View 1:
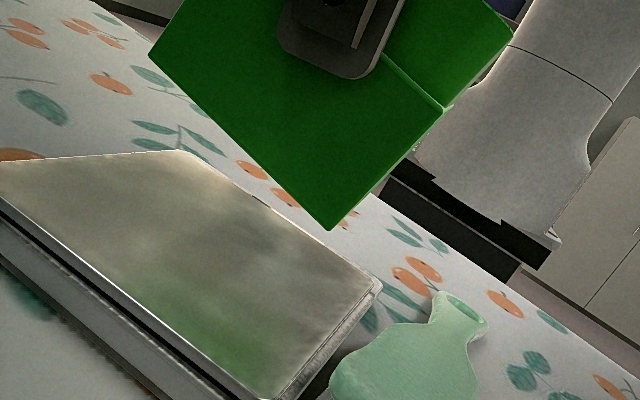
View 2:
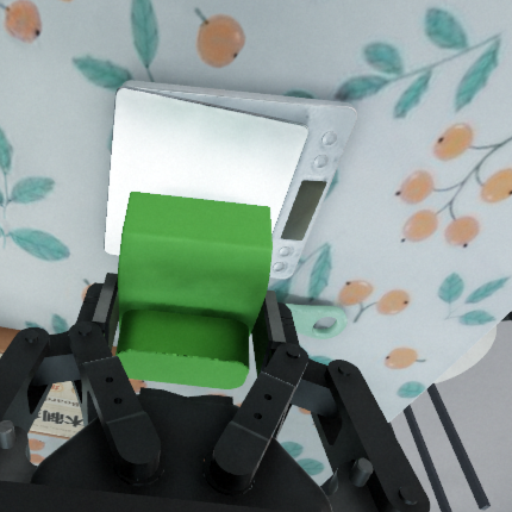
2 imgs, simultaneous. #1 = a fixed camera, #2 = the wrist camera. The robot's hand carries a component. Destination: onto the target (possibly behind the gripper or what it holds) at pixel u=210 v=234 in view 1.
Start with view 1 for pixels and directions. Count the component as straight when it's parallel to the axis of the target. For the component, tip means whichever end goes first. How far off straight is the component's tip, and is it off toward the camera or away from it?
4°, away from the camera

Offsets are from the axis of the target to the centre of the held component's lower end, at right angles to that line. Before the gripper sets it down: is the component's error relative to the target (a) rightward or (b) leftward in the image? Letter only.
a

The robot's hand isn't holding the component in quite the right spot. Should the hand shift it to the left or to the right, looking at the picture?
It should shift it to the left.

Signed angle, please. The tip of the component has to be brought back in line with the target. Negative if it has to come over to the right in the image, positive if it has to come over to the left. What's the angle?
-12°

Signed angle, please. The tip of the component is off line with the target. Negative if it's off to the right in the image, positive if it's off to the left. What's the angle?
12°

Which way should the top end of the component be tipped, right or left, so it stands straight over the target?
It should be tipped left.

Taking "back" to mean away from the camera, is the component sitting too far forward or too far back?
too far forward
